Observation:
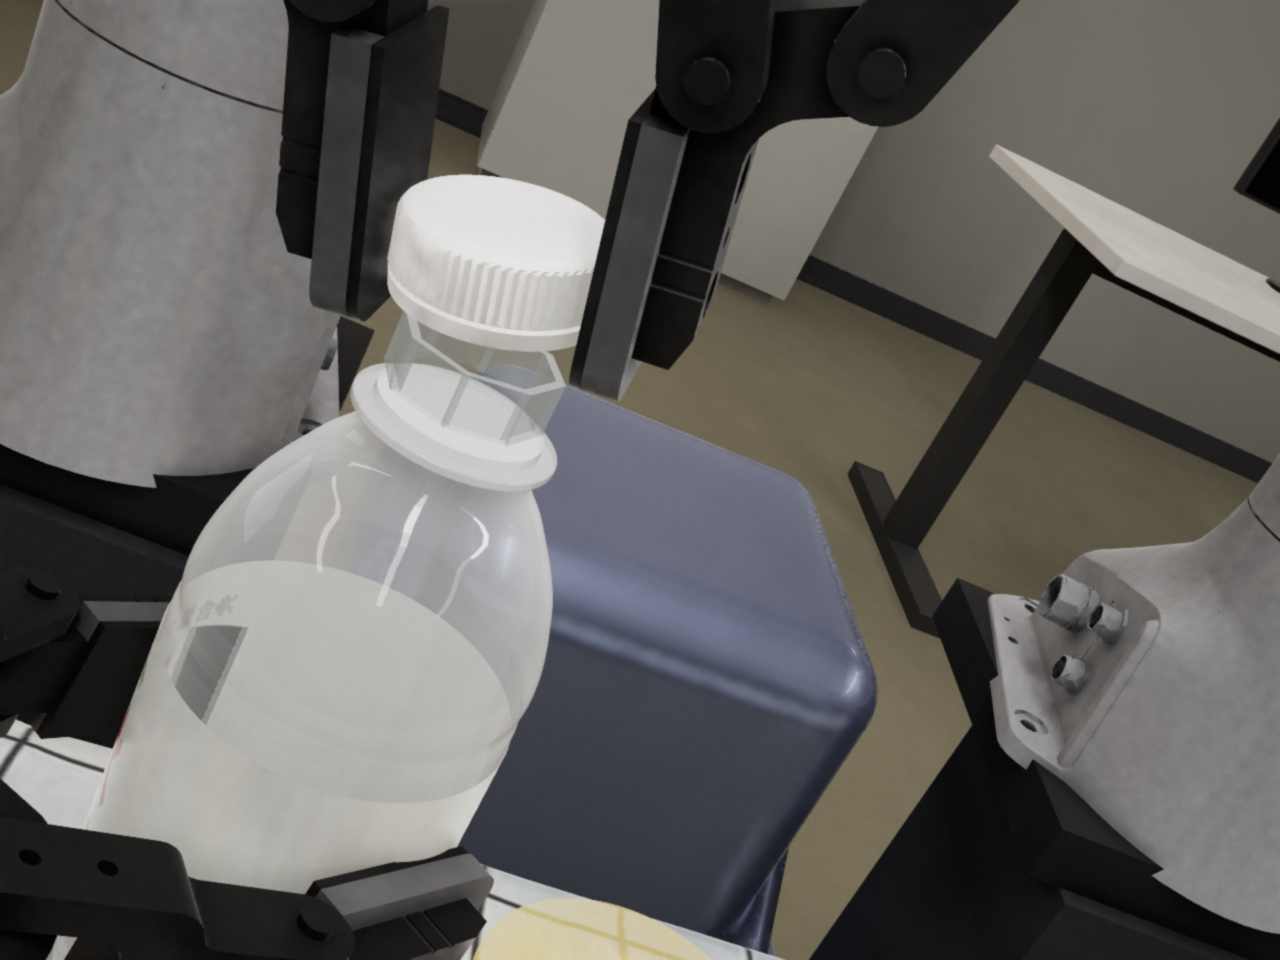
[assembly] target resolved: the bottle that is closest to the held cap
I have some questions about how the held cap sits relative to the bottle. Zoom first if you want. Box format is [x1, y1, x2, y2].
[280, 150, 620, 490]
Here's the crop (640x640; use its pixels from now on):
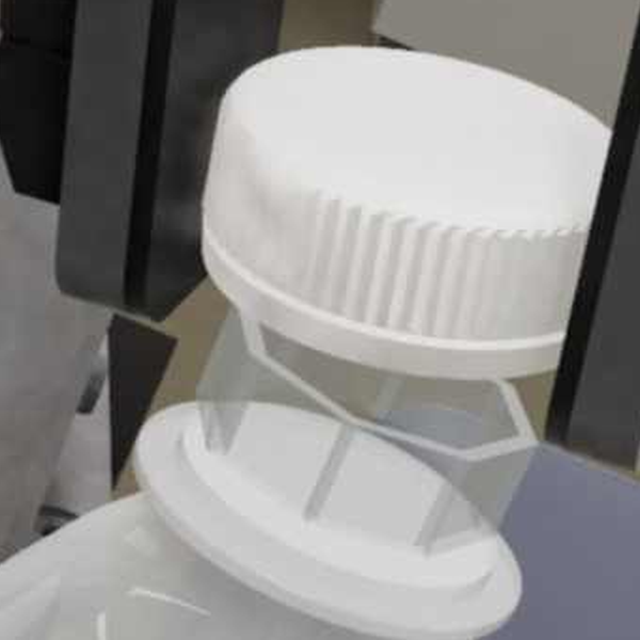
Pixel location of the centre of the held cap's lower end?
(406, 281)
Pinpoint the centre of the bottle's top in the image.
(385, 370)
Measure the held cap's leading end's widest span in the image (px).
413
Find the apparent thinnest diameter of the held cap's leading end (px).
174
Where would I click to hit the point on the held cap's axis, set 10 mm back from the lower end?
(430, 153)
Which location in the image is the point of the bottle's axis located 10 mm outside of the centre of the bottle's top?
(439, 252)
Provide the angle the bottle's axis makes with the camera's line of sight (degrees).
69
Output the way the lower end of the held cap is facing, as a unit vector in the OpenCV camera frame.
[-0.22, 0.83, 0.51]
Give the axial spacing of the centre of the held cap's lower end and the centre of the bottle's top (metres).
0.0078
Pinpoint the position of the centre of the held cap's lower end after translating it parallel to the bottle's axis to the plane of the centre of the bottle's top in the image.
(364, 374)
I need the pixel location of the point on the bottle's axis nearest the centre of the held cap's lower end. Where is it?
(427, 279)
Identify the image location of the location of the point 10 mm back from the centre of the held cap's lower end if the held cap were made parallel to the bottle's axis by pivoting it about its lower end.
(461, 158)
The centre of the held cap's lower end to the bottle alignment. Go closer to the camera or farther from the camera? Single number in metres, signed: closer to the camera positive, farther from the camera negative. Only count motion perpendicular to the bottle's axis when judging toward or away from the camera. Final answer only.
-0.0025
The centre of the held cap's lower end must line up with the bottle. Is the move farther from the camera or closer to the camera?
Farther
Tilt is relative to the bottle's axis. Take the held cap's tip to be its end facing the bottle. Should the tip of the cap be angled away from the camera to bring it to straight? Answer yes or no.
no
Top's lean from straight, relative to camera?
6° toward the camera.
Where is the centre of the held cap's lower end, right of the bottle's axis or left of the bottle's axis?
Left
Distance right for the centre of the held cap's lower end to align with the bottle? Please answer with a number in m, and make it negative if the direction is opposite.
0.0013
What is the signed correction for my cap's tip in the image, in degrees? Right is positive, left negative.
-12°
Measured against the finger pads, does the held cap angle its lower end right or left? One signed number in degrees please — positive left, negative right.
0
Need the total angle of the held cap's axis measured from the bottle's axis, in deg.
13
